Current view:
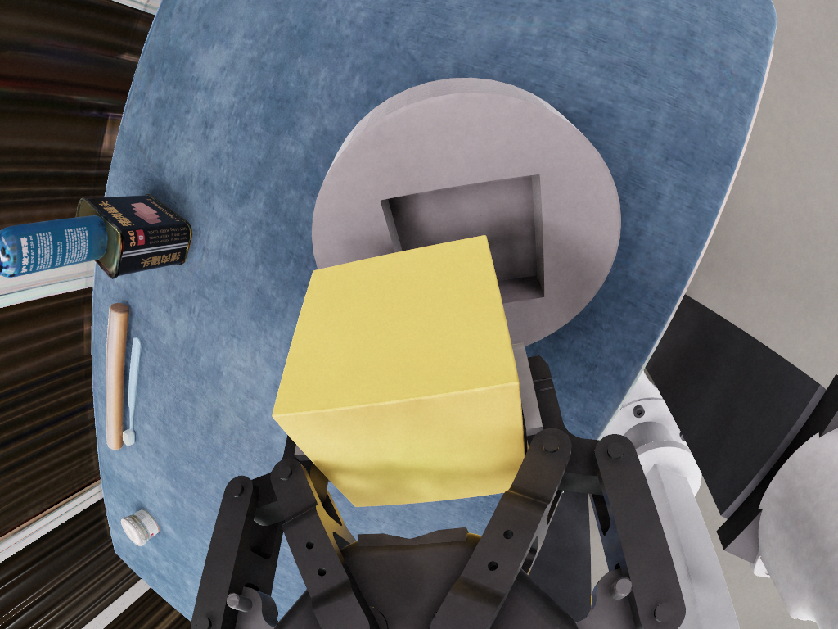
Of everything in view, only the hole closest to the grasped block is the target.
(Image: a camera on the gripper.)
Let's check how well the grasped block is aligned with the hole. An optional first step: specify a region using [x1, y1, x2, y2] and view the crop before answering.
[230, 80, 720, 570]
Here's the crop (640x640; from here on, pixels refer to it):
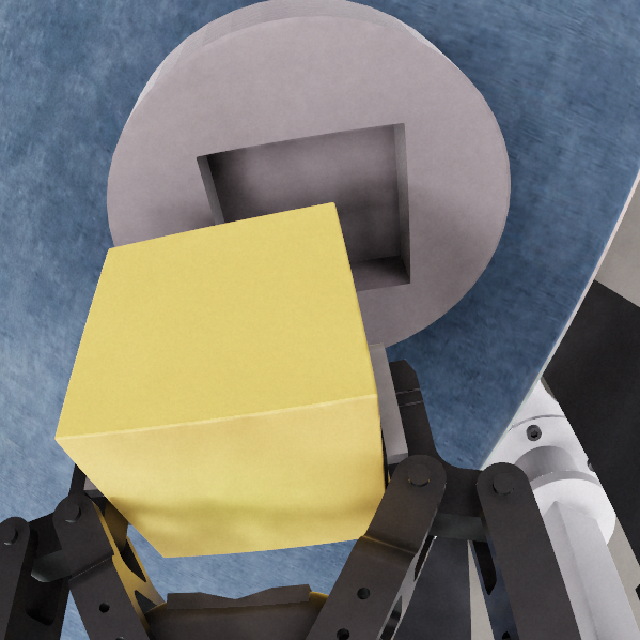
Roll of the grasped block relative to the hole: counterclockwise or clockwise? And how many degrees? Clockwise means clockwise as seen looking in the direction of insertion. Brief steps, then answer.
Across its leading end, its midline runs from (146, 326) to (348, 290)
Matched to the hole, that would run from (145, 324) to (349, 293)
So it's rolled about 2° counterclockwise
=> 2 degrees counterclockwise
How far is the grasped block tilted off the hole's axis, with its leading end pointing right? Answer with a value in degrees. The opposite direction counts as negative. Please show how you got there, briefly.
Leading end at (244, 309)
50 mm back along its center line: (244, 436)
If it were straight, that would be at (243, 436)
The difference has a component of 1.2 px right
At about 3.72 px/mm, that's 1.2 / 3.72 = 0.3 mm
Its back end leans asin(0.3 / 50) = 0° that way
=> 0
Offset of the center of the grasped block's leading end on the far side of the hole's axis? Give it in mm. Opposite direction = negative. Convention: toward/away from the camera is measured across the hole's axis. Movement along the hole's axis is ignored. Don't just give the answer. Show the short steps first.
Leading end at (244, 309), hole at (314, 224)
Gap along the axis ≈ 31.4 mm
Pushed straight in, it lands at (245, 252)
Its miss has a component of 22.8 px away from the camera
Scale that way ≈ 2.22 px/mm
Offset = 22.8 / 2.22 = 10.3 mm
=> +10.3
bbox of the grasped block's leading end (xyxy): [108, 201, 358, 389]
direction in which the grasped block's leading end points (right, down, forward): [0.00, -0.68, 0.74]
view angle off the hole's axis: 34 degrees
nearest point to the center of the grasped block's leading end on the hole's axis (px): (323, 280)
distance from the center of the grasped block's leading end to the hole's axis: 28.0 mm
